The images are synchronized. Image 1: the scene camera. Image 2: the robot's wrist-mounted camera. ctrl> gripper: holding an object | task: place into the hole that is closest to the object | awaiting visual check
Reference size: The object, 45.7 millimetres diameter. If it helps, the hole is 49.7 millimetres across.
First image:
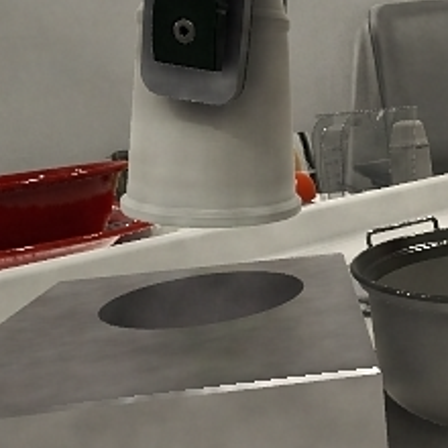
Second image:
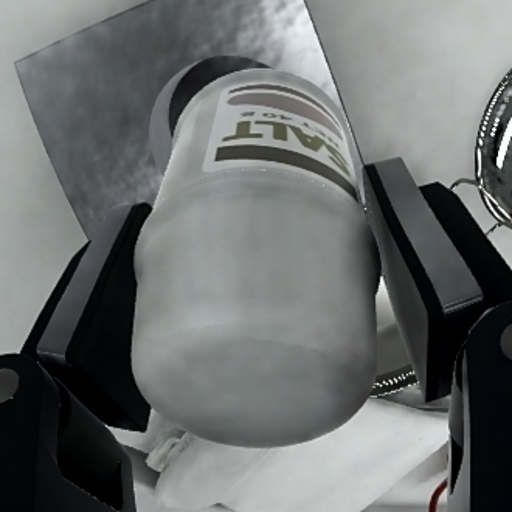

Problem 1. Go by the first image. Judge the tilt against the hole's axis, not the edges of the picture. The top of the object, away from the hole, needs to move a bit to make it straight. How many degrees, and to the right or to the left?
6° to the left

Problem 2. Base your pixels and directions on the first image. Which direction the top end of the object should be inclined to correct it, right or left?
It should be inclined to the left.

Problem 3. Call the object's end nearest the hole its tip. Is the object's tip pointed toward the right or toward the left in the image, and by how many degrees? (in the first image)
Toward the left, 6°

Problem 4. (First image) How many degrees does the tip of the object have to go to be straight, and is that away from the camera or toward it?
5°, toward the camera

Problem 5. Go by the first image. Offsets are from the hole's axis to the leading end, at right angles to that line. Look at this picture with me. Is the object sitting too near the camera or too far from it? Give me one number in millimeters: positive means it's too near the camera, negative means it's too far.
-9.1 mm

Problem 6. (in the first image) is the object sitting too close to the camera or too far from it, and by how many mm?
too far from the camera, 9.1 mm

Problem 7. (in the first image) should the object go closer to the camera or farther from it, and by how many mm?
closer to the camera, 9.1 mm

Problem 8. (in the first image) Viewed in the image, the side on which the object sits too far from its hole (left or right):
Right

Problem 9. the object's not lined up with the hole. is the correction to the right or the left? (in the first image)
to the left

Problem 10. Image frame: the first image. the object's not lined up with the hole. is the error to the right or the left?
to the right
